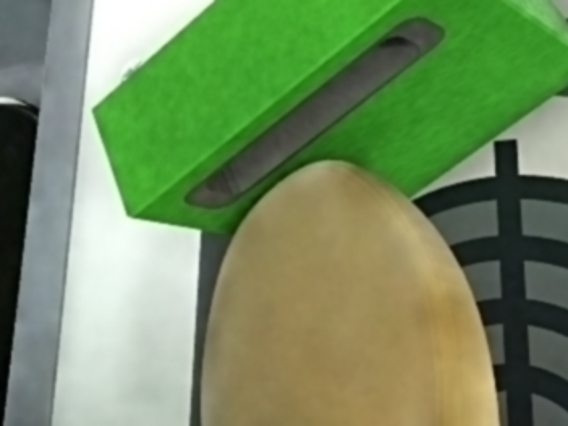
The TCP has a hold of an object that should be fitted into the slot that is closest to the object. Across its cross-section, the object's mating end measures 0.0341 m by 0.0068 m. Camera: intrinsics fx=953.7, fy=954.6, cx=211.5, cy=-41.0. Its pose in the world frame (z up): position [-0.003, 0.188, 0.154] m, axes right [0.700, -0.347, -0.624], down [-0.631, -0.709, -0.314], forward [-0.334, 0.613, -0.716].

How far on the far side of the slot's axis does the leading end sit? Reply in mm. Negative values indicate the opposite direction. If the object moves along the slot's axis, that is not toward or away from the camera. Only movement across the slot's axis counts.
12.8
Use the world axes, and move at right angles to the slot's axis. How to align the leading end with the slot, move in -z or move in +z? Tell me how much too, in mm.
+z, 8.5 mm
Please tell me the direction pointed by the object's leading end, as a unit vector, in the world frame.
[0.06, 0.97, -0.23]
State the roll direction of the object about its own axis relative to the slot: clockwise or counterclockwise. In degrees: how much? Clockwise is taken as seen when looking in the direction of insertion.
counterclockwise, 6.6°
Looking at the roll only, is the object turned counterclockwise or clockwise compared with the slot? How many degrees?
counterclockwise, 6.6°
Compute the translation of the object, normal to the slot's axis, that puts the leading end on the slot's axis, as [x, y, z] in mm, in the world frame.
[12.0, 0.0, 8.5]
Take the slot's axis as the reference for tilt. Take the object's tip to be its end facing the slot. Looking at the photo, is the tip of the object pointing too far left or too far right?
It's pointing too far right.
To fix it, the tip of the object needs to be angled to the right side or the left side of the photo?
It needs to be angled to the left side.
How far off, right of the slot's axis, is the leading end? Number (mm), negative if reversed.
-7.1
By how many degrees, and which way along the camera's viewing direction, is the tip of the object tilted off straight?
10.5° away from the camera
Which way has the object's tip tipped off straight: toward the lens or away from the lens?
Away from the lens, by 10.5°.
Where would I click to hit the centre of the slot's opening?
(310, 120)
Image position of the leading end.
(286, 185)
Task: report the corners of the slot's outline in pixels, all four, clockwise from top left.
(198, 188), (394, 32), (426, 49), (237, 196)
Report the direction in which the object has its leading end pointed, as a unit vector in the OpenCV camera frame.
[-0.15, -0.66, 0.74]
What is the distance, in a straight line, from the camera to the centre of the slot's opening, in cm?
13.5 cm
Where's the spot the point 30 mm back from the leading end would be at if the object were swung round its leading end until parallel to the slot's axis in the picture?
(378, 384)
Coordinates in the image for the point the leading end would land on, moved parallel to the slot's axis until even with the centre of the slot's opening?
(282, 177)
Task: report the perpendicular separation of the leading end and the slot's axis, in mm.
14.7 mm
